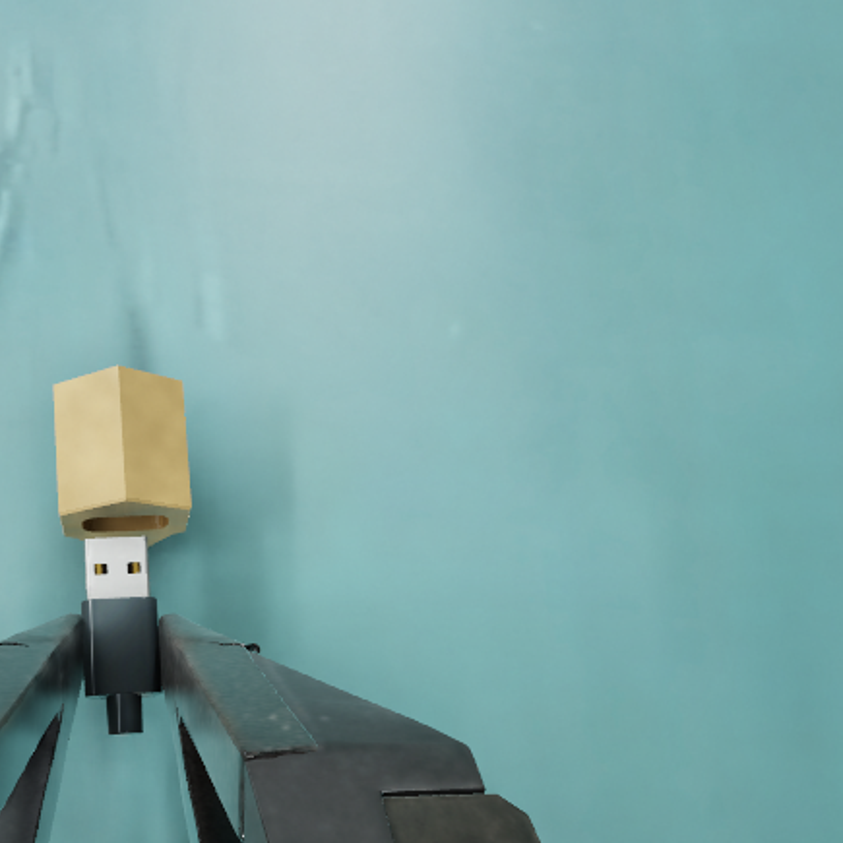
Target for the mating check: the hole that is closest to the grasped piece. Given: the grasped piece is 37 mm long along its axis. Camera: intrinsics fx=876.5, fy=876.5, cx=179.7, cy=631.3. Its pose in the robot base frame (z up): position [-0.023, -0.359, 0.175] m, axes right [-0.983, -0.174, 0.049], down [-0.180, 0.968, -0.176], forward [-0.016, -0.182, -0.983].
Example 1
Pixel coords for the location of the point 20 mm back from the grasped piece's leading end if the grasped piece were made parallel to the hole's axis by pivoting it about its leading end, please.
[121, 644]
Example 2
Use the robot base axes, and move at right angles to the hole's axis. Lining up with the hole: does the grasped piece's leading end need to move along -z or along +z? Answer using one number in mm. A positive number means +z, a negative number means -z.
-5.5
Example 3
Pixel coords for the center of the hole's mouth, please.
[125, 524]
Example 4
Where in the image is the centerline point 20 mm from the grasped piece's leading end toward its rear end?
[121, 643]
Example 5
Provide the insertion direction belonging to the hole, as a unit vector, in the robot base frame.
[0.24, -0.97, 0.00]
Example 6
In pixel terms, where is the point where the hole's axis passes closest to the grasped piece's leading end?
[126, 548]
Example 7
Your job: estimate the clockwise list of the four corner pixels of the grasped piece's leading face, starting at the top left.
[83, 538], [147, 536], [147, 543], [85, 545]
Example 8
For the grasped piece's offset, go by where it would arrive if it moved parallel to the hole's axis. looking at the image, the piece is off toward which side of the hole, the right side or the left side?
the left side
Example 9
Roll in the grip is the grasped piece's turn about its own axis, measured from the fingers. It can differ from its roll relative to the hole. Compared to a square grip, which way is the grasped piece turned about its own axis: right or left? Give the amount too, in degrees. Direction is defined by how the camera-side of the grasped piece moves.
1 deg right
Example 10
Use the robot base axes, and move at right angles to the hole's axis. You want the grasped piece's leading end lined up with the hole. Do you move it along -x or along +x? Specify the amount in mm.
2.0 mm -x
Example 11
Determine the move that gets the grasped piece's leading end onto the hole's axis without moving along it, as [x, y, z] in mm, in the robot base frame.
[-2.0, -0.5, -5.5]
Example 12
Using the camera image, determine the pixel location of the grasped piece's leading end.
[115, 541]
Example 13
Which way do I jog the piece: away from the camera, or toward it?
away
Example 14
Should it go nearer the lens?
No
